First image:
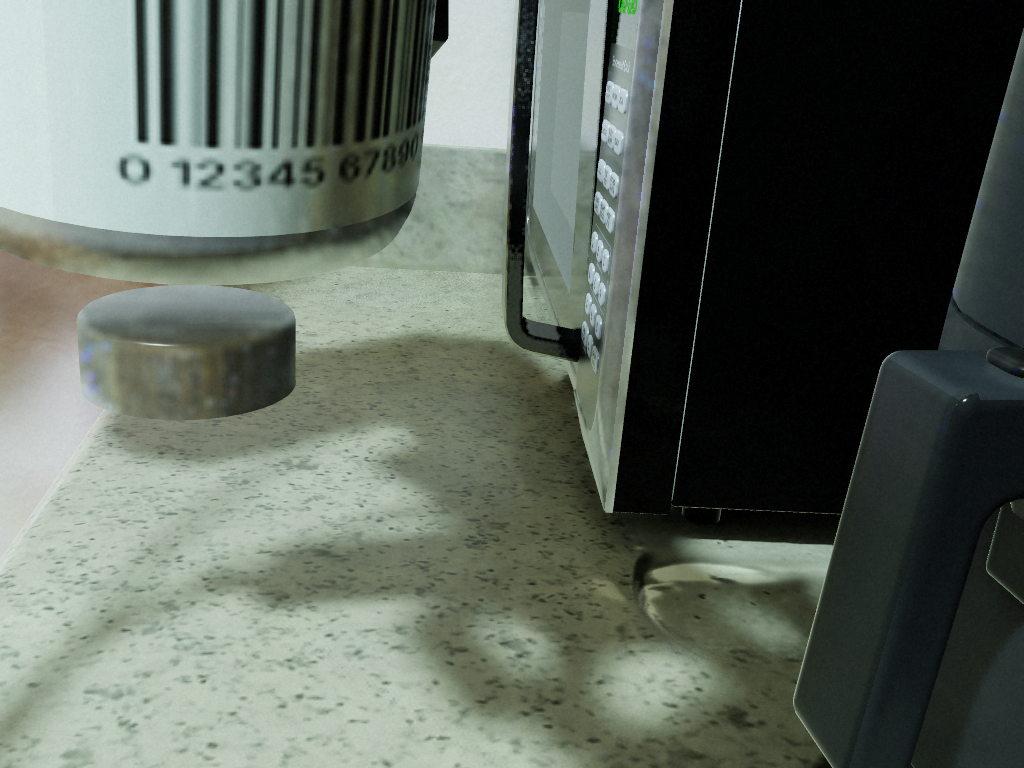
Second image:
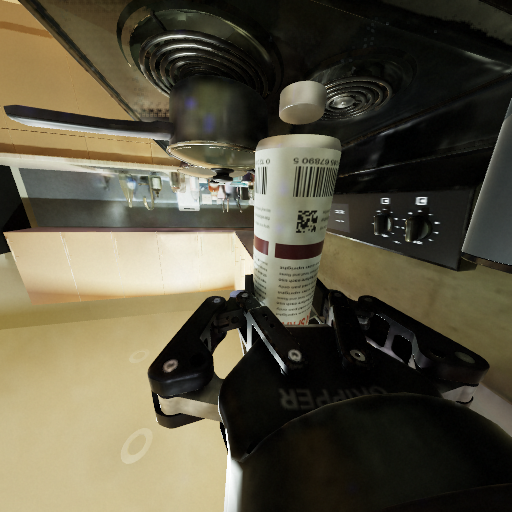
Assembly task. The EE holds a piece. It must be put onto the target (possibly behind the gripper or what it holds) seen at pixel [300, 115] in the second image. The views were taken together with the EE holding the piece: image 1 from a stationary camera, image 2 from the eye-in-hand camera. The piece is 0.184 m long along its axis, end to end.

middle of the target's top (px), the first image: [188, 309]
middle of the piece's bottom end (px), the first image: [188, 208]
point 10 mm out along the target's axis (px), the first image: [187, 230]
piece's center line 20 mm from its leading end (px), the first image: [189, 32]
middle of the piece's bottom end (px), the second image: [297, 142]
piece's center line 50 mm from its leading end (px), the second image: [289, 221]
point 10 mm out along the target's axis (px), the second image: [298, 135]
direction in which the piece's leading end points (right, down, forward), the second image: [0.02, -0.91, -0.41]
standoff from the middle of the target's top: 13 mm
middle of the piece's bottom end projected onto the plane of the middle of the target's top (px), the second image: [299, 117]
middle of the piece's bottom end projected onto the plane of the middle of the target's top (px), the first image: [191, 316]

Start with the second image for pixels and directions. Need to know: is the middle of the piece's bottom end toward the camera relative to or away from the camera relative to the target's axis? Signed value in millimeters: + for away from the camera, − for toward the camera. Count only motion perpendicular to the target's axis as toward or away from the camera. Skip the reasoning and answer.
3

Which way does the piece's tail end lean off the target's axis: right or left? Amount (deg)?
left, 1 deg

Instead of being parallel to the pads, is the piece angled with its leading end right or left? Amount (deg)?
0 deg

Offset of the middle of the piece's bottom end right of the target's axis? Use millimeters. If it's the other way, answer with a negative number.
0

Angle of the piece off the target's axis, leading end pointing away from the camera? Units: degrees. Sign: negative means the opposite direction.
-7

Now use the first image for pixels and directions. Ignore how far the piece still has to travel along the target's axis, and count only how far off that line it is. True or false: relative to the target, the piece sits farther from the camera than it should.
False

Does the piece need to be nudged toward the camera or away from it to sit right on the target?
Away from it

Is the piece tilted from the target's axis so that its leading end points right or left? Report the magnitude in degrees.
left, 1 deg
